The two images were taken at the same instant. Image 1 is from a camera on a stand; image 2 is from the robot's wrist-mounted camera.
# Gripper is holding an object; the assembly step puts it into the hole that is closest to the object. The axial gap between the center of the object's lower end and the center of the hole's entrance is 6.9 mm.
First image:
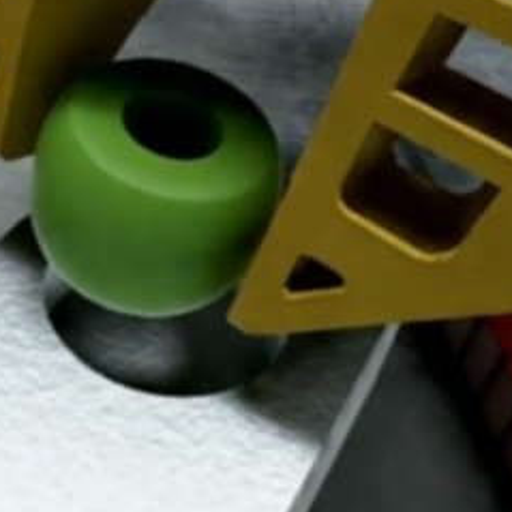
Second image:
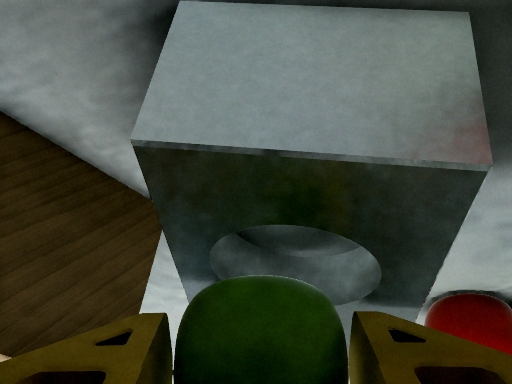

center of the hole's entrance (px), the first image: (165, 293)
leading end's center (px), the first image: (134, 238)
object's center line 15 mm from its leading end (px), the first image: (162, 153)
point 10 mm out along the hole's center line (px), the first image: (176, 237)
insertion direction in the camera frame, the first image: [-0.05, 0.78, 0.62]
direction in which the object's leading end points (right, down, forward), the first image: [-0.15, 0.72, 0.67]
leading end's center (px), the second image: (260, 304)
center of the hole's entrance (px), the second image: (293, 271)
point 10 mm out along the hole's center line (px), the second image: (288, 322)
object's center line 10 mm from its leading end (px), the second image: (260, 360)
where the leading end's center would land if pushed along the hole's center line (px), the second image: (265, 269)
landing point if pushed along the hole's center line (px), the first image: (129, 277)
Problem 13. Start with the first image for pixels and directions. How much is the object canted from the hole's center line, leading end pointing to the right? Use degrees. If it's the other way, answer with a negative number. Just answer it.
-7
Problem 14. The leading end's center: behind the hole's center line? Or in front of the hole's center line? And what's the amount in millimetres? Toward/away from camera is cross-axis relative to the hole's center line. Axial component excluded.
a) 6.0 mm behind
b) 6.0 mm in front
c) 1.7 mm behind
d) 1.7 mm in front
c
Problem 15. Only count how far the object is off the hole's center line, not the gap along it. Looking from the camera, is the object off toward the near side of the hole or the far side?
Far side
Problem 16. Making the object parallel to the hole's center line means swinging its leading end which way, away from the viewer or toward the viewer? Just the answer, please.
toward
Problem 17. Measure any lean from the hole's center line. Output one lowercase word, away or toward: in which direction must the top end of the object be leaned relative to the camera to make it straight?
away
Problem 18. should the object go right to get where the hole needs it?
yes
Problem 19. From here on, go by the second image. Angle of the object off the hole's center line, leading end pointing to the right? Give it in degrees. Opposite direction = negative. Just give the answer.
-8
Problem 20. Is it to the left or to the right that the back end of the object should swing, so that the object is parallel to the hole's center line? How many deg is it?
left, 8 degrees
